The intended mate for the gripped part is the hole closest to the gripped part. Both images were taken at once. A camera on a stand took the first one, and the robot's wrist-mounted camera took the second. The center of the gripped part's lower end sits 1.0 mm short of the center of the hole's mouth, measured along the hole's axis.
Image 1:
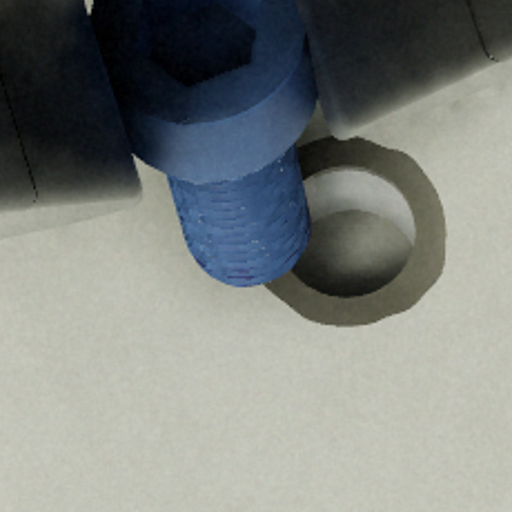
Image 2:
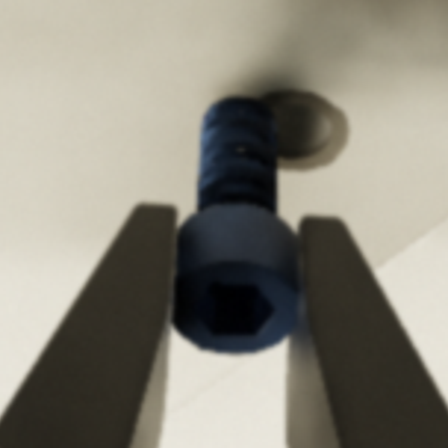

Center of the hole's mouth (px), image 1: (346,231)
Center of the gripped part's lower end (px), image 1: (247,228)
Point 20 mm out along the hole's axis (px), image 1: (334,135)
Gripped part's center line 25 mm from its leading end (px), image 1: (203,50)
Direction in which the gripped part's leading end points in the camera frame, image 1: [0.07, 0.39, 0.92]
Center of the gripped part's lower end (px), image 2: (239,122)
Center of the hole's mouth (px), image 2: (292,132)
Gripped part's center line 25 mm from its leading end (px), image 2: (234,285)
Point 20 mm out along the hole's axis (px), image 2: (291,277)
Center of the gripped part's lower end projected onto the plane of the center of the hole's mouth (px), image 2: (239,116)
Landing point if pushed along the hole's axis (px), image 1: (248,232)
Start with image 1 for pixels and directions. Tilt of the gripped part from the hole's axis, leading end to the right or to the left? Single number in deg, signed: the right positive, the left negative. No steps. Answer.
+1
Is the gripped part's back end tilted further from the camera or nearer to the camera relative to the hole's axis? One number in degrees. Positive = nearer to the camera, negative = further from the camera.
-8
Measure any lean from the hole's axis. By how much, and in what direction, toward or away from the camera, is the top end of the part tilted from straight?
8° away from the camera
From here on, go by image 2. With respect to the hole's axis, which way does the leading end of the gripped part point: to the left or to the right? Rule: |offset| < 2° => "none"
none
